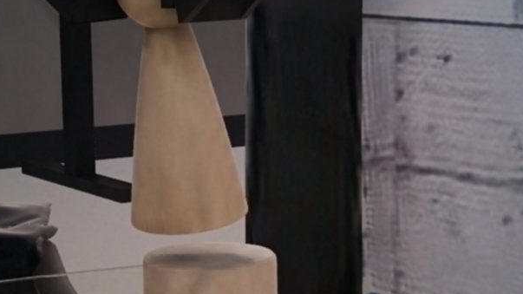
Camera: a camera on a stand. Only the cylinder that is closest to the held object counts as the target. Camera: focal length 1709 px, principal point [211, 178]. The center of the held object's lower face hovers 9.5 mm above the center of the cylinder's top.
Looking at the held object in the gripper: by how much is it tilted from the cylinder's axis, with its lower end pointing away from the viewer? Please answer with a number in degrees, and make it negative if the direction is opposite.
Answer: +8
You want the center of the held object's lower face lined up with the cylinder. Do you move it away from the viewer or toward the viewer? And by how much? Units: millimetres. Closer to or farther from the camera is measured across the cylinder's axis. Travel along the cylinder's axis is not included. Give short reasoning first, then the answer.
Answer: Lower end at [189, 215], cylinder at [209, 253]
Gap along the axis ≈ 9.5 mm
Pushed straight on, it lands at [190, 259]
Its miss has a component of 6.0 px toward the viewer
Scale that way ≈ 0.91 px/mm
Offset = 6.0 / 0.91 = 6.6 mm
So: 6.6 mm away
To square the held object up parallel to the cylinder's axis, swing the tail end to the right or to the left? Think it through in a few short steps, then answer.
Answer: Lower end at [189, 215]
30 mm back along its center line: [173, 77]
If it were straight, that would be at [186, 73]
The difference has a component of 12.8 px to the left
At about 4.83 px/mm, that's 12.8 / 4.83 = 2.7 mm
Its tail end leans asin(2.7 / 30) = 5° that way, so its lower end points to the right
So: right
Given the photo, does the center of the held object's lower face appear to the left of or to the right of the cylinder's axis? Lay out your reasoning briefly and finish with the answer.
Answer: Lower end at [189, 215], cylinder at [209, 253]
Gap along the axis ≈ 9.5 mm
Pushed straight on, it lands at [190, 259]
Its miss has a component of 19.0 px to the left
Scale that way ≈ 4.68 px/mm
Offset = 19.0 / 4.68 = 4.1 mm
So: left
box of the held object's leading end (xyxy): [131, 196, 248, 235]
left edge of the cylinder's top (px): [142, 254]
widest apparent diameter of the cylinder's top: 133 px
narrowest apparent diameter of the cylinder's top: 25 px
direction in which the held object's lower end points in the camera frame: [0.11, 0.95, 0.29]
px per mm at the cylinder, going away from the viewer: 0.9
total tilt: 10 deg
